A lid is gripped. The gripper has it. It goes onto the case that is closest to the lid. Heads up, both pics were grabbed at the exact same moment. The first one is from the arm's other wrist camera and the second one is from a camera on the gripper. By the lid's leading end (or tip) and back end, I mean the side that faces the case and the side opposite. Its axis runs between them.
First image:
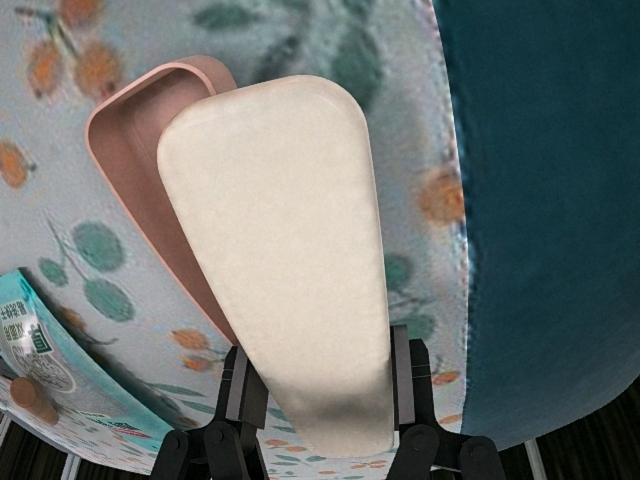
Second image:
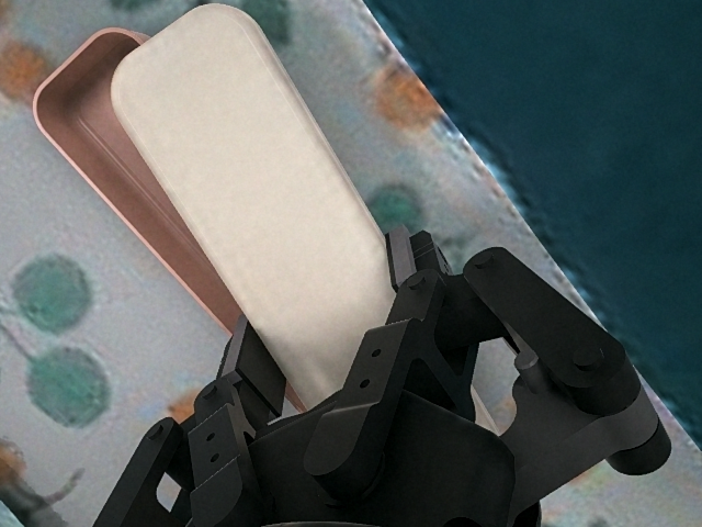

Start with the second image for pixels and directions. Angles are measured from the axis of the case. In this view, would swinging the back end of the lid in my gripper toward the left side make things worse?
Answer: Yes
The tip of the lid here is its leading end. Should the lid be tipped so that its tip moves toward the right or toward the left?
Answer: Its tip should move toward the left.
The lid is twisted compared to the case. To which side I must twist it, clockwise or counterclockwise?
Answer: Counterclockwise
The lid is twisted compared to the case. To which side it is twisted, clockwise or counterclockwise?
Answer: Clockwise
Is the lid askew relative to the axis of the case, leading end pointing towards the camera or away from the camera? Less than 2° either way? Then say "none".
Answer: none
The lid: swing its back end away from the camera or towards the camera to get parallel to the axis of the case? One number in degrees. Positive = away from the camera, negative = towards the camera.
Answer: 1
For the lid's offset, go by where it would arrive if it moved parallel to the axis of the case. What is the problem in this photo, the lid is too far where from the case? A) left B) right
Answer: B
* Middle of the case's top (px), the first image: (271, 328)
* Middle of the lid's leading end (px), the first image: (324, 362)
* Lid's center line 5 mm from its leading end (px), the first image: (323, 373)
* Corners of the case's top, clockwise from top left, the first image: (71, 125), (195, 43), (377, 410), (305, 421)
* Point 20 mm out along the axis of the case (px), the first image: (266, 372)
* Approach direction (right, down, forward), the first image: [-0.01, -0.60, 0.80]
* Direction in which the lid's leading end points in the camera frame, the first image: [0.06, -0.55, 0.83]
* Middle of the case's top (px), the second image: (269, 289)
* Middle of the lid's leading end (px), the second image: (335, 307)
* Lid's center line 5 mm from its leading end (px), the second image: (333, 312)
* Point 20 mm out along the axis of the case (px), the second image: (260, 309)
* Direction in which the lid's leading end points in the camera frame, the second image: [0.09, -0.24, 0.97]
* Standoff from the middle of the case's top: 8.9 mm
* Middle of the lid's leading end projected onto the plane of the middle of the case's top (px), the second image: (336, 298)
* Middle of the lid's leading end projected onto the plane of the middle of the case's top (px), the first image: (323, 344)
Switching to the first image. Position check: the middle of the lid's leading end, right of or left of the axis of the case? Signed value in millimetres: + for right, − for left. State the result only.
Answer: 21.2
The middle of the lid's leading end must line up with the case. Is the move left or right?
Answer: Left
